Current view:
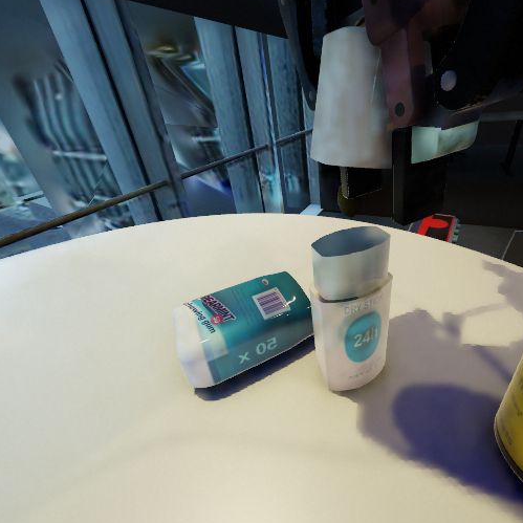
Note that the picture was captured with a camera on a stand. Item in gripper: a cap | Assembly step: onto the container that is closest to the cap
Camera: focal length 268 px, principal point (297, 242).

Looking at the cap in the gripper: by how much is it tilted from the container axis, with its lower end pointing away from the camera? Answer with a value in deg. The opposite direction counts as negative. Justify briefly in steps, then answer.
If it were straight, the cap would be seen about 77° from end-on
It's seen about 82° from end-on
Its top leans 82 - 77 = 5° away from the camera, so its lower end points towards the camera
So: -5

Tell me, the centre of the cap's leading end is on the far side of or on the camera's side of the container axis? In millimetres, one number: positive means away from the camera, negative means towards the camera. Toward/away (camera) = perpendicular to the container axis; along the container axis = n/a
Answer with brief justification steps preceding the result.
Lower end at (362, 161), container at (351, 239)
Gap along the axis ≈ 37.9 mm
Pushed straight on, it lands at (361, 237)
Its miss has a component of 2.0 px away from the camera
Scale that way ≈ 0.94 px/mm
Offset = 2.0 / 0.94 = 2.1 mm
So: 2.1

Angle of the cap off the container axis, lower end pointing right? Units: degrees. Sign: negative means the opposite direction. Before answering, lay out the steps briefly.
Lower end at (362, 161)
30 mm back along its center line: (377, 82)
If it were straight, that would be at (363, 82)
The difference has a component of 14.7 px right
At about 2.69 px/mm, that's 14.7 / 2.69 = 5.5 mm
Its top leans asin(5.5 / 30) = 11° that way, so its lower end points left
So: -11

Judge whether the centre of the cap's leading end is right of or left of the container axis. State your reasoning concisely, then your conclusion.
Lower end at (362, 161), container at (351, 239)
Gap along the axis ≈ 37.9 mm
Pushed straight on, it lands at (361, 237)
Its miss has a component of 10.4 px right
Scale that way ≈ 2.02 px/mm
Offset = 10.4 / 2.02 = 5.1 mm
So: Right
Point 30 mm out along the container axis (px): (350, 181)
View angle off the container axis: 61°
